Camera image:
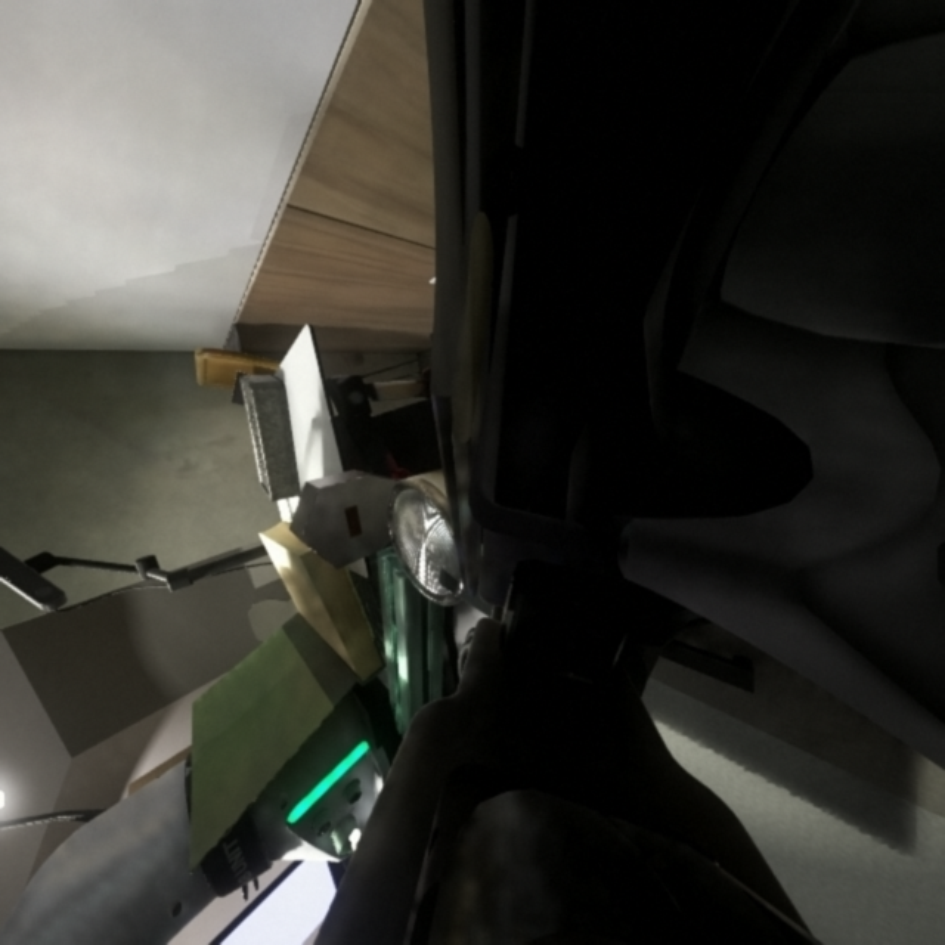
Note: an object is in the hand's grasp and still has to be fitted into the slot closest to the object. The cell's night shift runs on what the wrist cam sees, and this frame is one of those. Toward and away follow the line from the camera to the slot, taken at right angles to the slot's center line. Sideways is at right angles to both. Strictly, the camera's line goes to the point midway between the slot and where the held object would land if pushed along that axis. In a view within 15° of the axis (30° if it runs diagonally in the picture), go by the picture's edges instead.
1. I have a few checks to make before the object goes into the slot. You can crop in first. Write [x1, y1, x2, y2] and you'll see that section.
[330, 480, 490, 640]
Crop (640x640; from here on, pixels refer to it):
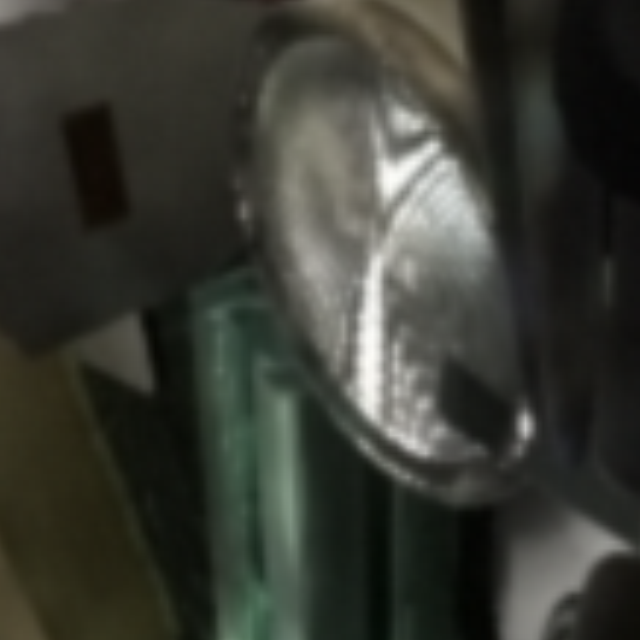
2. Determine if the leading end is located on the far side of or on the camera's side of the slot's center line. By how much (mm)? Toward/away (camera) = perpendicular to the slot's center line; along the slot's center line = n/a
far side, 5 mm
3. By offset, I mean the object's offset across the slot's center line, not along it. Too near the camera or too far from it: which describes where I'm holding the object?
Too far from it.
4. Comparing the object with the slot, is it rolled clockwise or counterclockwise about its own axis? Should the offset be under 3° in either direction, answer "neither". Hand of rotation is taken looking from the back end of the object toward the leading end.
clockwise
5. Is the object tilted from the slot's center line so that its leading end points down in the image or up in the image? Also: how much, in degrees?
Unclear from this view: probably between 19° up and 11° down. I'd look again from closer, or from another side.
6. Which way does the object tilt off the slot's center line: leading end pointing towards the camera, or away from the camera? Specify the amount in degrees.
Can't tell exactly from this view: probably between 21° towards and 14° away. I'd look again from closer, or from another side.
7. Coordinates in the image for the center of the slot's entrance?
[97, 167]
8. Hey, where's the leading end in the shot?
[446, 361]
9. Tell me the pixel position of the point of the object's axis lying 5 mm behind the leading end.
[475, 378]
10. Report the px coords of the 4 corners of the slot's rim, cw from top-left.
[63, 121], [107, 107], [128, 211], [85, 228]
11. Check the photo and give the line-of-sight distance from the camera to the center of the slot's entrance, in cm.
20.8 cm
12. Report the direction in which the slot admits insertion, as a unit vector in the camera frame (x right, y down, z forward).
[-0.69, -0.14, 0.71]
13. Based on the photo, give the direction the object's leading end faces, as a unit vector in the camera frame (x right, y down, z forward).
[-0.71, -0.13, 0.69]
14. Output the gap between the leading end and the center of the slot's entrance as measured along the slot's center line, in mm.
84 mm
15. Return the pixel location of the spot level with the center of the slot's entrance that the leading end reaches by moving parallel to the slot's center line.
[126, 171]
